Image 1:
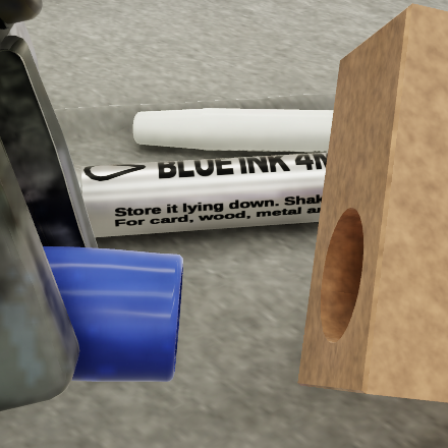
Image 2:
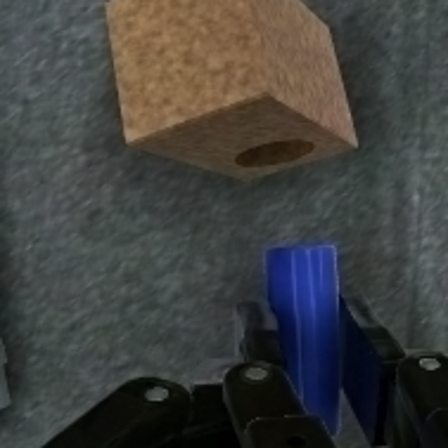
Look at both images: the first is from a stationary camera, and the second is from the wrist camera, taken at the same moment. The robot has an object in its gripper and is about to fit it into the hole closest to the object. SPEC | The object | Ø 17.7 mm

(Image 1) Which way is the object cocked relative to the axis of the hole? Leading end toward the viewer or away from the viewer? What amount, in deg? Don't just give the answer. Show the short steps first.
If it were straight, the object would be seen about 81° from end-on
It's seen about 91° from end-on
Its rear end leans 91 - 81 = 10° away from the viewer, so its leading end points toward the viewer
=> toward, 10°
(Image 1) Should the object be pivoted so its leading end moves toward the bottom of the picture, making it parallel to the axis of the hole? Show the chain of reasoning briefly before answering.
Leading end at (178, 317)
10 mm back along its center line: (103, 314)
If it were straight, that would be at (104, 308)
The difference has a component of 6.6 px toward the bottom of the picture
At about 7.59 px/mm, that's 6.6 / 7.59 = 0.9 mm
Its rear end leans asin(0.9 / 10) = 5° that way, so its leading end points toward the top of the picture
=> yes
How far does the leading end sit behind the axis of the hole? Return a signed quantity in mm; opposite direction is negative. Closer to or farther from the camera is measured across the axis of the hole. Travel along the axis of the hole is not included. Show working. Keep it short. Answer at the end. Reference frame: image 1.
Image 1: leading end at (178, 317), hole at (341, 274)
Image 2: leading end at (299, 246), hole at (274, 153)
Let g be the gap along the axis, d the offset away from image 1's camera, and s the offset downward in image 1
s ≈ 8.9 mm
In image 1 it looks 21.0 mm out along the axis: 0.96 g + 0.28 d - 0.01 s = 21.0
In image 2 it looks 1.6 mm across the axis (right is positive): -0.95 d + 0.31 s = 1.6
Solving: g = 21.6 mm, d = 1.2 mm
=> 1.2
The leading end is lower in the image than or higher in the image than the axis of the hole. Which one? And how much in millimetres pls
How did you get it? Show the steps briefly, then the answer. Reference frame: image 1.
Leading end at (178, 317), hole at (341, 274)
Gap along the axis ≈ 21.6 mm
Pushed straight in, it lands at (329, 336)
Its miss has a component of 62.9 px toward the bottom of the picture
Scale that way ≈ 7.09 px/mm
Offset = 62.9 / 7.09 = 8.9 mm
=> lower, 8.9 mm
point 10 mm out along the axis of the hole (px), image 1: (273, 264)
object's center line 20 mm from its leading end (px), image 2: (303, 328)
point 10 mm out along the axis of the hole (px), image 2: (282, 194)
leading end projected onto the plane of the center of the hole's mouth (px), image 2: (282, 162)
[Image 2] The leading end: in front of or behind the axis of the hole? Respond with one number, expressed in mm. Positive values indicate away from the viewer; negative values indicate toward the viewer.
8.8
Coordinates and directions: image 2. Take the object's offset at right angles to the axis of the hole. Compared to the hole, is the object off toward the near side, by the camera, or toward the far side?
Toward the far side, 8.8 mm.
